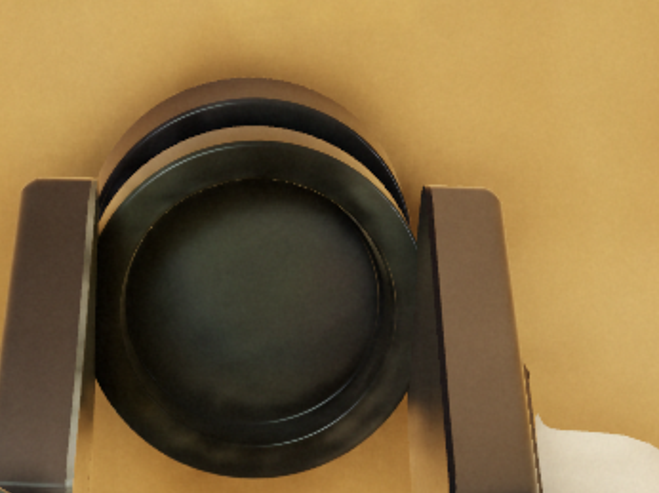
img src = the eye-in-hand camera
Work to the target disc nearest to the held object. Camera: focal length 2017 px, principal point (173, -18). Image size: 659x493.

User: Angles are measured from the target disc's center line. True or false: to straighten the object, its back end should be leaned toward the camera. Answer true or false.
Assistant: false
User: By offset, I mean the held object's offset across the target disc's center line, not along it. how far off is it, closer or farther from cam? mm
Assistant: farther, 0.8 mm
